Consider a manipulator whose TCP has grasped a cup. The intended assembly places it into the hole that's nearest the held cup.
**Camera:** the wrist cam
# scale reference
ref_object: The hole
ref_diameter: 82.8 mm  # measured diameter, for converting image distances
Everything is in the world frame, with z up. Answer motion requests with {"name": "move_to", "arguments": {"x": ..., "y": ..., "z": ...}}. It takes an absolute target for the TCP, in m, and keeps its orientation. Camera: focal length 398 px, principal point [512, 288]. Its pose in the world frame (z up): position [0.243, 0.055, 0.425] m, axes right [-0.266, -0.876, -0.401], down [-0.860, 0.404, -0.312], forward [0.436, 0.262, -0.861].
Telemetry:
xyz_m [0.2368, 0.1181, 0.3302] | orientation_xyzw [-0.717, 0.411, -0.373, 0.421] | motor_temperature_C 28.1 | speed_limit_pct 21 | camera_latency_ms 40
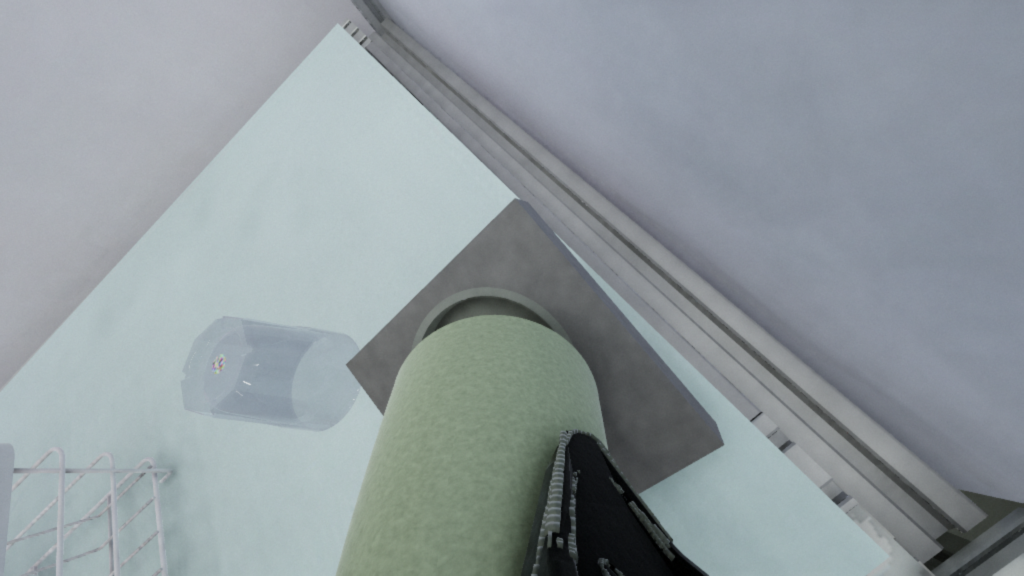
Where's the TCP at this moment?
[0.2368, 0.1181, 0.3302]
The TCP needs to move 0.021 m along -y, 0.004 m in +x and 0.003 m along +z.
{"name": "move_to", "arguments": {"x": 0.2408, "y": 0.0971, "z": 0.3332}}
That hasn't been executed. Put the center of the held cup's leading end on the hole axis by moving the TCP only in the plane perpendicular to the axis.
{"name": "move_to", "arguments": {"x": 0.2431, "y": 0.1327, "z": 0.3319}}
